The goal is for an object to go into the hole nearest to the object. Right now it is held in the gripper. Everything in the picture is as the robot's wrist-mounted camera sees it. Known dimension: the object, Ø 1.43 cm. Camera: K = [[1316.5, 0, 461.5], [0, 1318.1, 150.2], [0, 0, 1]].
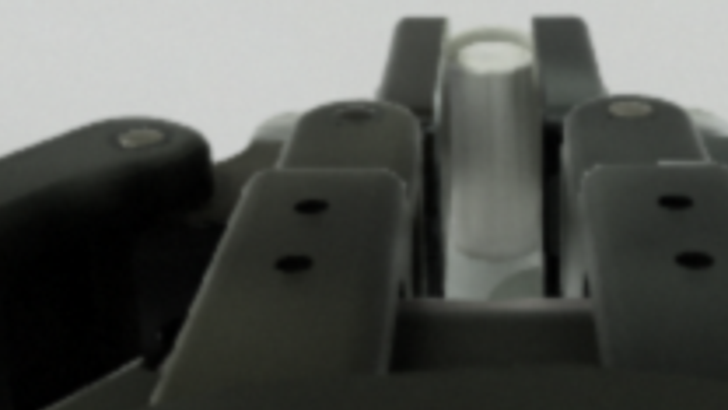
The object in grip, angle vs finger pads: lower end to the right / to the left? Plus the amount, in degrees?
right, 1 deg
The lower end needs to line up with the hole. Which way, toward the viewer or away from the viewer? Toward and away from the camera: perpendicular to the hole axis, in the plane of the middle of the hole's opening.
toward
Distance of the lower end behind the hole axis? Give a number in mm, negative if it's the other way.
+2.5
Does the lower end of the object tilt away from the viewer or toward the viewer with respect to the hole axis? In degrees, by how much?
toward, 6 deg
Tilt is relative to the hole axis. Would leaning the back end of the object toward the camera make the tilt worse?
No
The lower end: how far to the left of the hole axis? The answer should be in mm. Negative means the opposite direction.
+7.2
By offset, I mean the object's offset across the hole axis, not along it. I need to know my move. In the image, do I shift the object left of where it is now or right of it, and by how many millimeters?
Right of it, 7.2 mm
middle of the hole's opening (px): [551, 310]
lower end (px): [497, 232]
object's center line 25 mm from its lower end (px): [491, 67]
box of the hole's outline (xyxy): [485, 265, 618, 358]
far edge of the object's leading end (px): [498, 202]
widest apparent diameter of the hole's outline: 133 px
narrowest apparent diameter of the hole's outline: 93 px
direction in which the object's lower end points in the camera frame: [0.04, 0.85, 0.52]
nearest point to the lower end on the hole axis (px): [551, 243]
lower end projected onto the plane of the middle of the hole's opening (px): [499, 298]
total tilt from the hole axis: 6 deg
